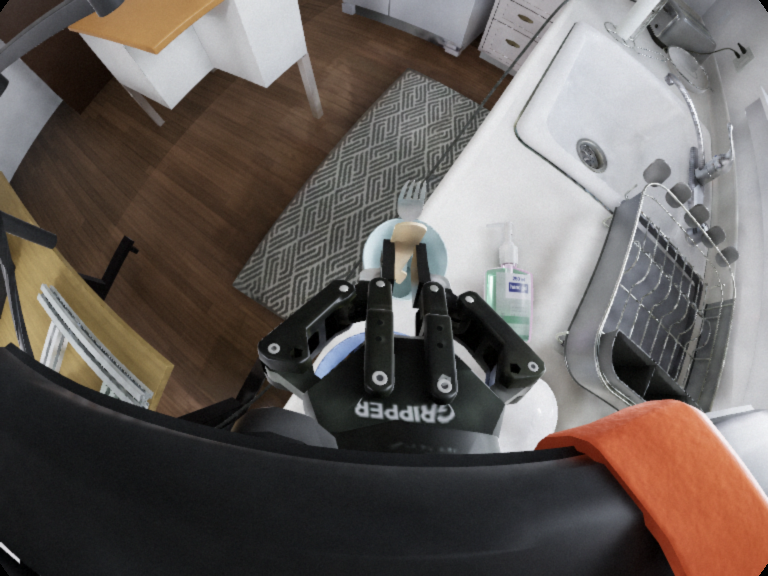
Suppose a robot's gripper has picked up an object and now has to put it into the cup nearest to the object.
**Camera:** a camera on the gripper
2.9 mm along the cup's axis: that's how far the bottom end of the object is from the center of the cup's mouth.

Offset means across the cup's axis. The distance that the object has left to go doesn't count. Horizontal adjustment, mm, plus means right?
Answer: 20 mm
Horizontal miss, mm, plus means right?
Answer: -20 mm
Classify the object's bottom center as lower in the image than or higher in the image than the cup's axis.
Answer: lower
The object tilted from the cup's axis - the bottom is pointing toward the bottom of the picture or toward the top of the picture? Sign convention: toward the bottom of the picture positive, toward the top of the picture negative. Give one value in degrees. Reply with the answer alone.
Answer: 0
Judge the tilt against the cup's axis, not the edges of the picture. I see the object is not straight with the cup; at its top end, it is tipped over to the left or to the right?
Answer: It is tipped to the right.
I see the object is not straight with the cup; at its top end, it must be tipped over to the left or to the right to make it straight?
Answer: It must be tipped to the left.
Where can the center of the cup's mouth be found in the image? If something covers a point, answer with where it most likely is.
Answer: (406, 257)
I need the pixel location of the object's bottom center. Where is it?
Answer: (387, 281)
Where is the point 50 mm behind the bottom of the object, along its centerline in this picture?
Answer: (392, 270)
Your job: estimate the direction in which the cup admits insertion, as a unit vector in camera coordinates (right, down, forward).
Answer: [-0.04, 0.16, 0.99]
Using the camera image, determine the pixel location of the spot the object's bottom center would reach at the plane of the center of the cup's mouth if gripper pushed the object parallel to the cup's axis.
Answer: (387, 282)
